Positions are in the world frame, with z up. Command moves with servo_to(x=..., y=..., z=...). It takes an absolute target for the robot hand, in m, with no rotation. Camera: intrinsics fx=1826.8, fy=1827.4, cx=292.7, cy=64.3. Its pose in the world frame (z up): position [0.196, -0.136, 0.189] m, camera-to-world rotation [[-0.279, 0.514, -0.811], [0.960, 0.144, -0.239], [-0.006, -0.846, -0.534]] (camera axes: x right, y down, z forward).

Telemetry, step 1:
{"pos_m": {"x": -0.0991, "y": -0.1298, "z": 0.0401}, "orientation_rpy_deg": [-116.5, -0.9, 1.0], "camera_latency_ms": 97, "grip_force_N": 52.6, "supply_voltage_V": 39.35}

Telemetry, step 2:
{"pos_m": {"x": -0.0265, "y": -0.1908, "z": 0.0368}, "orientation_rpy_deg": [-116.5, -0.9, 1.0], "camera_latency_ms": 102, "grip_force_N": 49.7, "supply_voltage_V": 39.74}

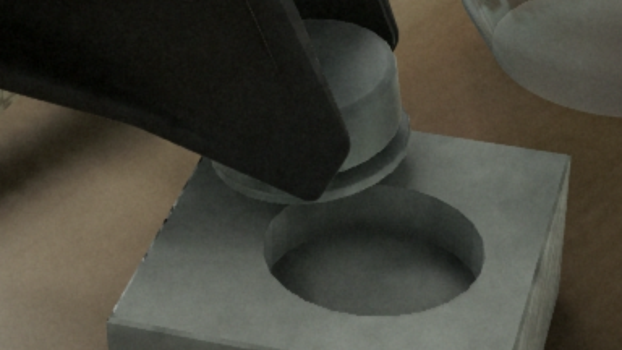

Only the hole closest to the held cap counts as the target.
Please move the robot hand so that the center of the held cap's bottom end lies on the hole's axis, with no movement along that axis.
servo_to(x=-0.0074, y=-0.1761, z=0.0368)

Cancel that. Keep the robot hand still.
servo_to(x=-0.0265, y=-0.1908, z=0.0368)

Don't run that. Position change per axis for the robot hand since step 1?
{"x": 0.0726, "y": -0.0610, "z": -0.0033}
